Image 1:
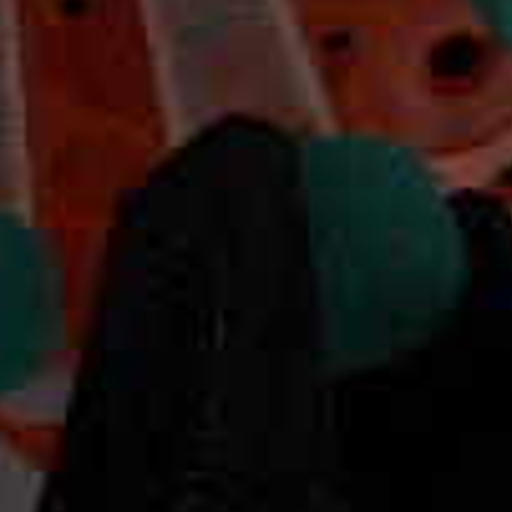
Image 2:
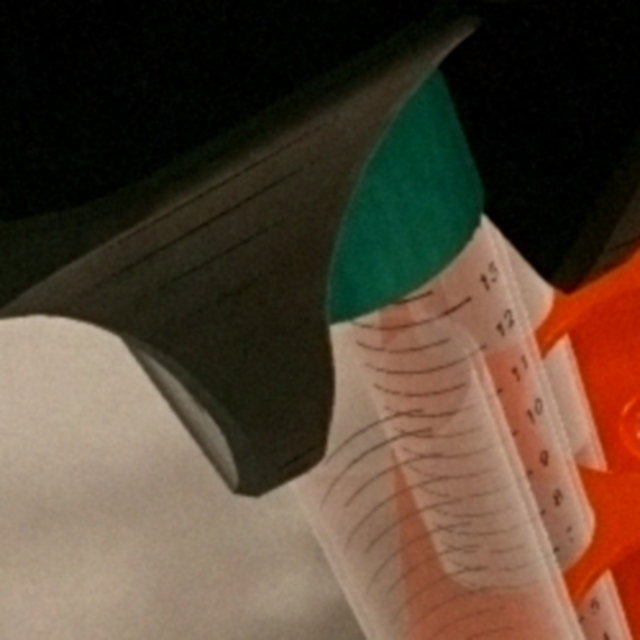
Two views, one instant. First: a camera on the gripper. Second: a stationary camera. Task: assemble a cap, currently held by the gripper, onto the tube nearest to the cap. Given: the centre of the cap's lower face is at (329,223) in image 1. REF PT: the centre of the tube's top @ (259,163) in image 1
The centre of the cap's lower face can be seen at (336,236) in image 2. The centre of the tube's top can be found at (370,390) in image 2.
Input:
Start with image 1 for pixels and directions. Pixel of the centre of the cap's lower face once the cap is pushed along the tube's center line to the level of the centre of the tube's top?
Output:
(304,148)

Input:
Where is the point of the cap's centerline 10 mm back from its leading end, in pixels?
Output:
(364,292)

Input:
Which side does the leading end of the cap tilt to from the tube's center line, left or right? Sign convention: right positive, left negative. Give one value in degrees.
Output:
-5

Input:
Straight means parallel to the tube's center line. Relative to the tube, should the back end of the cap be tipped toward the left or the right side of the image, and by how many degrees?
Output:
Toward the left side, 5 degrees

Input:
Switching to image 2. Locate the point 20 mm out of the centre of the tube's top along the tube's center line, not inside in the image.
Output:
(287,196)

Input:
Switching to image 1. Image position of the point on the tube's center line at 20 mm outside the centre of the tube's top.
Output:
(300,300)

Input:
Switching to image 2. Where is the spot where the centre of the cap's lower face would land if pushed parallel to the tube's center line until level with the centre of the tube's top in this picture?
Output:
(380,345)

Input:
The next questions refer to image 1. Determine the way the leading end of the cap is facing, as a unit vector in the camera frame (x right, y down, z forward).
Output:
[-0.30, -0.52, 0.80]

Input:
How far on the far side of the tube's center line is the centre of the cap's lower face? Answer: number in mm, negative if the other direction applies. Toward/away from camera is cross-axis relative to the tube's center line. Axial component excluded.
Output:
0

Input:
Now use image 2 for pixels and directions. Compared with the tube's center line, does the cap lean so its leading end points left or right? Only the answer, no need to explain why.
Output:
Left

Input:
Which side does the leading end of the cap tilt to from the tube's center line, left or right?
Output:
Left
